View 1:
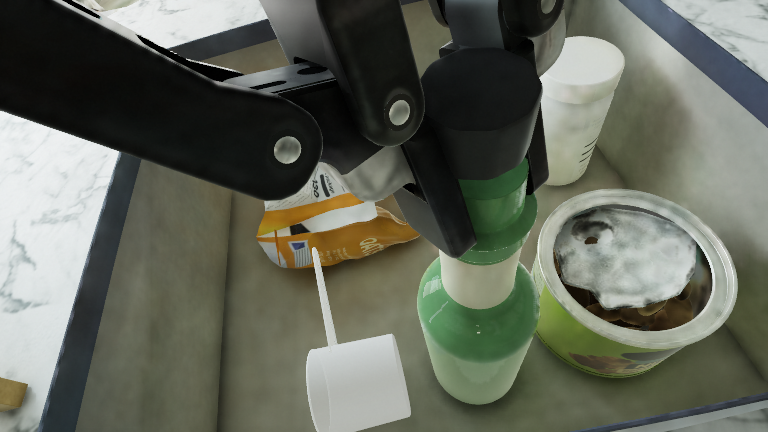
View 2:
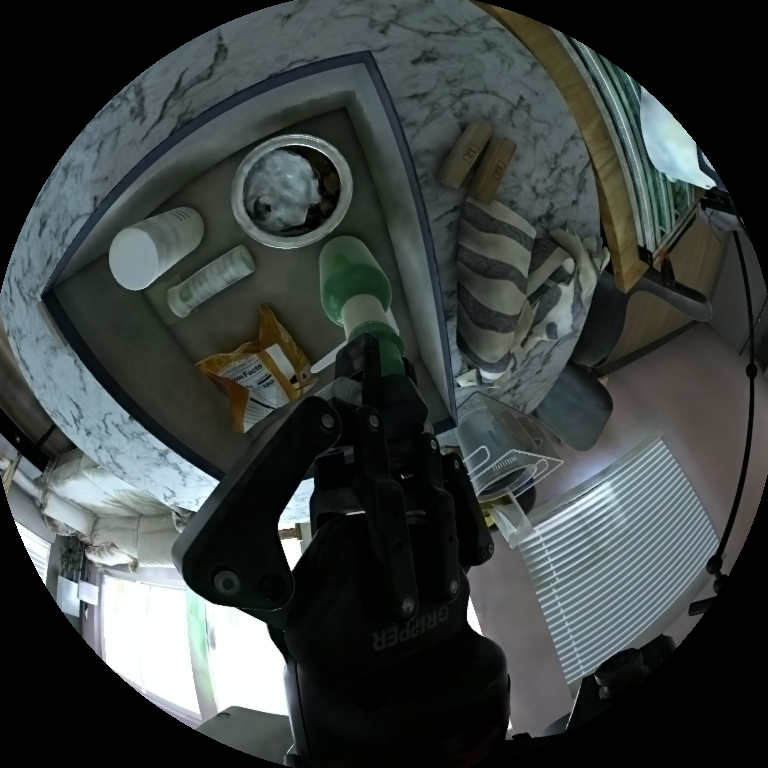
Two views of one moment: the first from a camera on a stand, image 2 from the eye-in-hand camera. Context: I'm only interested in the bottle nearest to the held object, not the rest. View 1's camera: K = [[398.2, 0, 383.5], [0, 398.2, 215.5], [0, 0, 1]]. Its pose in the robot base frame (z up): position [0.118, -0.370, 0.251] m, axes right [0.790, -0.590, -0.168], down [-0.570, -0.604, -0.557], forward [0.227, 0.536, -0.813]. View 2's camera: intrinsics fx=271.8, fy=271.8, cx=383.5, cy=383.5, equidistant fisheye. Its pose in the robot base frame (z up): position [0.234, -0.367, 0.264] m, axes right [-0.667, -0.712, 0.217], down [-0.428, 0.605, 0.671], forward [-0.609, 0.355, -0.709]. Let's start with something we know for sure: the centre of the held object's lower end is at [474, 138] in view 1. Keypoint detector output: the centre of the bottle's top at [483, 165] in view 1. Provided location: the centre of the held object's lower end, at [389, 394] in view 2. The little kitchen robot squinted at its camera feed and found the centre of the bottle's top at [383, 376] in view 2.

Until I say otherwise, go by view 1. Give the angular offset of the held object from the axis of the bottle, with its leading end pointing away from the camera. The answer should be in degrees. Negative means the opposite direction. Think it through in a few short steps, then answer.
Leading end at [474, 138]
10 mm back along its center line: [476, 104]
If it were straight, that would be at [475, 101]
The difference has a component of 2.4 px closer to the camera
At about 3.54 px/mm, that's 2.4 / 3.54 = 0.7 mm
Its back end leans asin(0.7 / 10) = 4° that way, so its leading end points farther from the camera
Answer: 4
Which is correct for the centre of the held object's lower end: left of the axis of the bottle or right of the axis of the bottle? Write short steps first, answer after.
Leading end at [474, 138], bottle at [483, 165]
Gap along the axis ≈ 9.3 mm
Pushed straight on, it lands at [473, 167]
Its miss has a component of 9.5 px left
Scale that way ≈ 4.44 px/mm
Offset = 9.5 / 4.44 = 2.1 mm
Answer: Left
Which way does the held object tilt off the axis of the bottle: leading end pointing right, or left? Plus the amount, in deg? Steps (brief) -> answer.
Leading end at [474, 138]
10 mm back along its center line: [476, 104]
If it were straight, that would be at [475, 101]
The difference has a component of 1.1 px right
At about 5.35 px/mm, that's 1.1 / 5.35 = 0.2 mm
Its back end leans asin(0.2 / 10) = 1° that way, so its leading end points left
Answer: 1° left
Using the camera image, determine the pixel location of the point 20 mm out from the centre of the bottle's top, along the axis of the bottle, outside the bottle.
[486, 95]
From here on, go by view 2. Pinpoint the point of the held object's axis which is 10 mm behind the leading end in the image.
[397, 411]
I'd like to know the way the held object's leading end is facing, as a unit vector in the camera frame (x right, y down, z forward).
[-0.28, -0.65, 0.71]
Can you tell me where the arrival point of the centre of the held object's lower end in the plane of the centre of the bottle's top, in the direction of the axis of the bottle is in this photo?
[384, 379]
